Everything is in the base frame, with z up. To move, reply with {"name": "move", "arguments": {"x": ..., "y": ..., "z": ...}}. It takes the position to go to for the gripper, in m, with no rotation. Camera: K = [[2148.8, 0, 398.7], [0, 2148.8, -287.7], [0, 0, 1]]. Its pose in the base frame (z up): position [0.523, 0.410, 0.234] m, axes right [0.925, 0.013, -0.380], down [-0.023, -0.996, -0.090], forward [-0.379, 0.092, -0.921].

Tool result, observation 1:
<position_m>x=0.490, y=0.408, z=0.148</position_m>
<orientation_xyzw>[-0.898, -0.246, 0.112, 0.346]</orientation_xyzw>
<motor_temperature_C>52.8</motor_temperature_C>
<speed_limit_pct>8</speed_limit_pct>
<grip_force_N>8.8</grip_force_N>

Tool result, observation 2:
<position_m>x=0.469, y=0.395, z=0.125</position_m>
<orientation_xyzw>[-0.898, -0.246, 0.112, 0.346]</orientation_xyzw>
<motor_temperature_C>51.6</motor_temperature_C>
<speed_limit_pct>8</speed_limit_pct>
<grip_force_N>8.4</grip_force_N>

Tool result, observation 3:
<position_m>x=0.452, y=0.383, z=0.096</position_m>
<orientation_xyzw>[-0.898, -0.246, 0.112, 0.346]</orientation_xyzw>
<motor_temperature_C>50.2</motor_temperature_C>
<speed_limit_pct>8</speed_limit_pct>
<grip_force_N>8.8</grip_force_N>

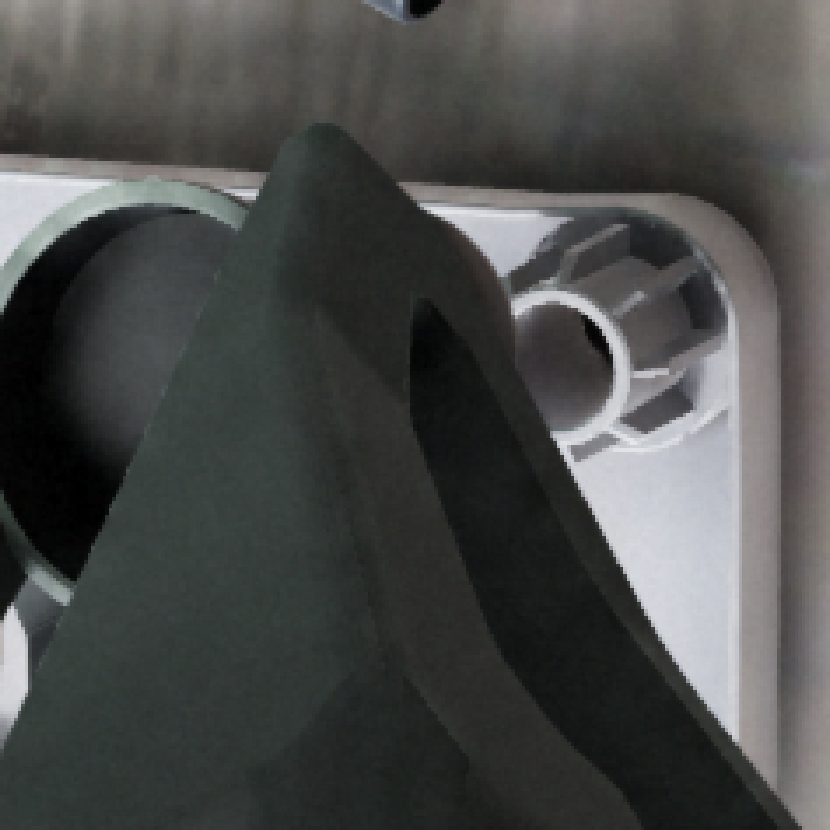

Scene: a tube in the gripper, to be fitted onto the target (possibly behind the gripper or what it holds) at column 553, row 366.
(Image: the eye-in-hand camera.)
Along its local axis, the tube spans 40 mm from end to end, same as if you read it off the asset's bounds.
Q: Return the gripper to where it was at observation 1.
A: {"name": "move", "arguments": {"x": 0.490, "y": 0.408, "z": 0.148}}
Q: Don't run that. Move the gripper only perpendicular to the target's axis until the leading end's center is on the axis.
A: {"name": "move", "arguments": {"x": 0.456, "y": 0.376, "z": 0.096}}
